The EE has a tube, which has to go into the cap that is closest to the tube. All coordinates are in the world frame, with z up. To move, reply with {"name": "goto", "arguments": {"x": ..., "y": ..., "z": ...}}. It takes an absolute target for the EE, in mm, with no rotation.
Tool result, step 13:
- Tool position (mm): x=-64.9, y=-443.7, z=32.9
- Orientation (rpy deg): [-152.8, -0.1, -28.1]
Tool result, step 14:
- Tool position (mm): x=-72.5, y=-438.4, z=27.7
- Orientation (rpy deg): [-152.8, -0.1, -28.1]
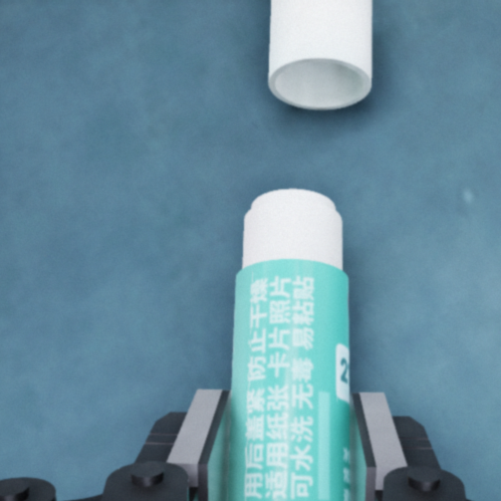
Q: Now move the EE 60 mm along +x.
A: {"name": "goto", "arguments": {"x": -12.5, "y": -438.4, "z": 27.7}}
